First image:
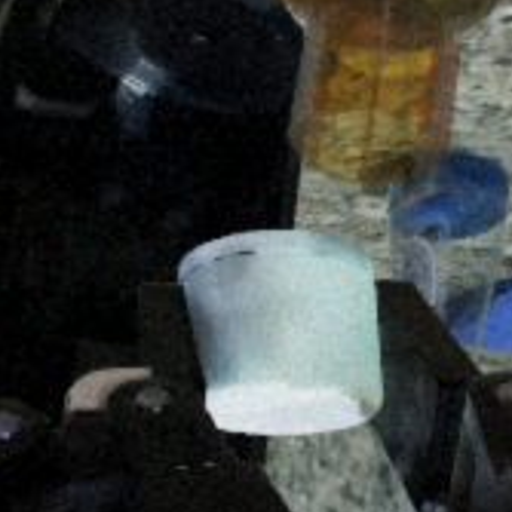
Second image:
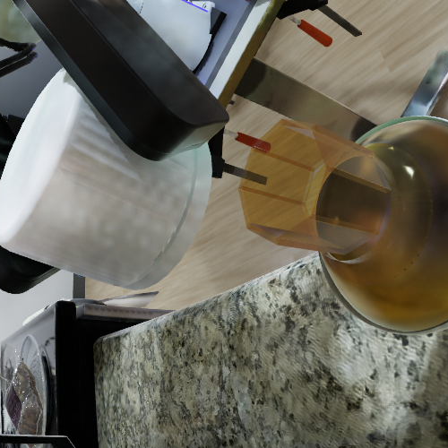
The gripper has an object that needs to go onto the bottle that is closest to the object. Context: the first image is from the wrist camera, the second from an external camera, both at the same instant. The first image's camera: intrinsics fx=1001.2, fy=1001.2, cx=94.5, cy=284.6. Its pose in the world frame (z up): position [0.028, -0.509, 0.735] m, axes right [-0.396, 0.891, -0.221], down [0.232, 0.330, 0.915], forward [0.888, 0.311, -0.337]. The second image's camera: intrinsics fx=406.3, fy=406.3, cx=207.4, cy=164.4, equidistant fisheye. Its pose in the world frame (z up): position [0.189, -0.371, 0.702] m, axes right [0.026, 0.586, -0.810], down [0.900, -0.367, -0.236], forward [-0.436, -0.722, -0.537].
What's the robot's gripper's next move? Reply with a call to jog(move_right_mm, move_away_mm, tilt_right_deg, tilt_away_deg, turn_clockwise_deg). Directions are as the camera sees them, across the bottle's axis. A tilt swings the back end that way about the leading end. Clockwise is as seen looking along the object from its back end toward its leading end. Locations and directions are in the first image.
jog(11.7, -1.2, -10, 1, 0)

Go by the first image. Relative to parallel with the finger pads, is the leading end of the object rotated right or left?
Right
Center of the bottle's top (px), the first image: (366, 147)
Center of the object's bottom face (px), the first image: (274, 268)
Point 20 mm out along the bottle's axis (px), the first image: (350, 253)
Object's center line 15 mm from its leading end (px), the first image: (275, 354)
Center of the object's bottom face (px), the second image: (151, 204)
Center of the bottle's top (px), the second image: (280, 179)
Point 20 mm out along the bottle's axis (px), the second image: (199, 154)
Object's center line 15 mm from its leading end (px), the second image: (79, 173)
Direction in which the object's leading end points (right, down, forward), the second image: [0.71, 0.38, 0.59]
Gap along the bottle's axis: 24.2 mm
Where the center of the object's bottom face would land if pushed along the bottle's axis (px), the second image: (252, 225)
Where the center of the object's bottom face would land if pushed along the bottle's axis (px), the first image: (296, 142)

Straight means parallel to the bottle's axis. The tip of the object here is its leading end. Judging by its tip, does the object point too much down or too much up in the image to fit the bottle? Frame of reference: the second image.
down

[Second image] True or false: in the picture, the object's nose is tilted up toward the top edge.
False
